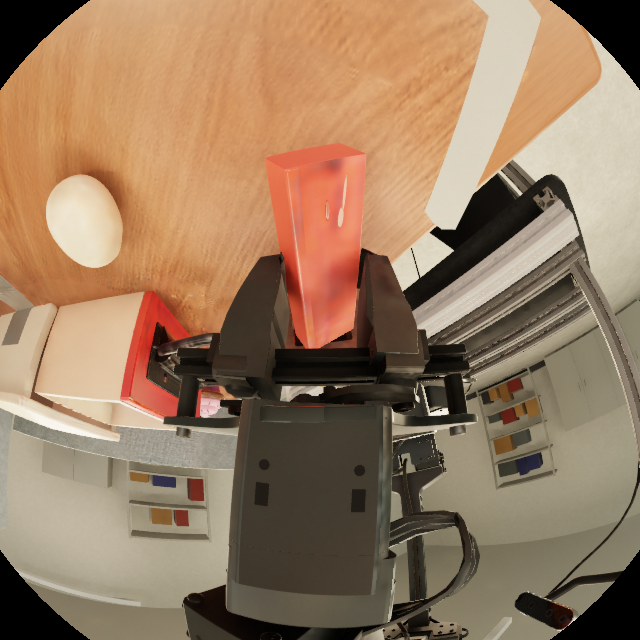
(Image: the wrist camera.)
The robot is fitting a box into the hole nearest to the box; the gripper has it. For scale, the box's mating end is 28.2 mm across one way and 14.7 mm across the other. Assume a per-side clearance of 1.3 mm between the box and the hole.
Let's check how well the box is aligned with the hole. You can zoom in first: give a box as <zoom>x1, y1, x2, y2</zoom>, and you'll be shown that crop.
<zoom>180, 140, 460, 420</zoom>
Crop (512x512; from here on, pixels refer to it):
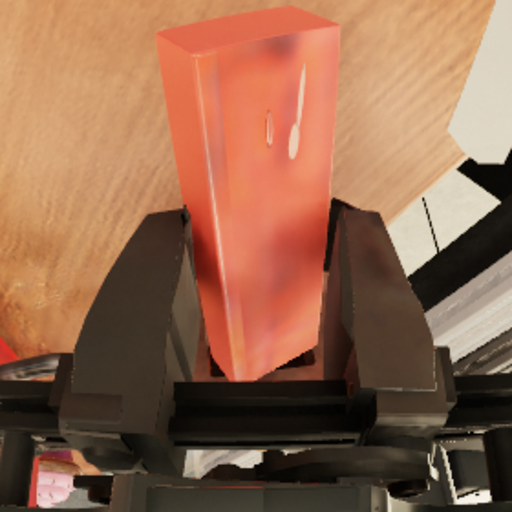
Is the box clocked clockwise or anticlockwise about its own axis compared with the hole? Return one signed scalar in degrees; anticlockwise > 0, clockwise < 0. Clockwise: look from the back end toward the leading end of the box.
+25
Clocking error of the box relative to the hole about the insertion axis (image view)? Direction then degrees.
CCW 25 deg
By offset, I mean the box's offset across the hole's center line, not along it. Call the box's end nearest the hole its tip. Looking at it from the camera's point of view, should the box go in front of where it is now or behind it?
behind
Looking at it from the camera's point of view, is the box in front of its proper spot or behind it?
front
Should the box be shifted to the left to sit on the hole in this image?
Yes
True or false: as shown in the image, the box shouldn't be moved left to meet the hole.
False
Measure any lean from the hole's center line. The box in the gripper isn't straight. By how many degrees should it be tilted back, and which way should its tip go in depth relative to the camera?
7°, tip away from the camera
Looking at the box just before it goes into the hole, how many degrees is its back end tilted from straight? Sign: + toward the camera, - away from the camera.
-7°
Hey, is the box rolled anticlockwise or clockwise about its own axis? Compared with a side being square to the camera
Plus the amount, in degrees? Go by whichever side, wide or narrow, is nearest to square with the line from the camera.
34 deg anticlockwise
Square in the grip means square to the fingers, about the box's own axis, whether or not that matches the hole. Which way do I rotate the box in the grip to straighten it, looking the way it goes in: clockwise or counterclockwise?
clockwise
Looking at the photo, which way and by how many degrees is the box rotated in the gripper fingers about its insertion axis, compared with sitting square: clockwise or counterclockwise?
counterclockwise, 32°
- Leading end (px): (264, 351)
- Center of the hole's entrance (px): (259, 345)
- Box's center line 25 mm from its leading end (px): (265, 293)
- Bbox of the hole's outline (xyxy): [204, 314, 316, 378]
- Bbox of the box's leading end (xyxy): [210, 314, 318, 391]
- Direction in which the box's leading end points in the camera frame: [0.01, 0.61, 0.80]
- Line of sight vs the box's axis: 35 deg
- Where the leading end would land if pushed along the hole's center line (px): (264, 353)
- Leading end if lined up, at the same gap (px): (259, 342)
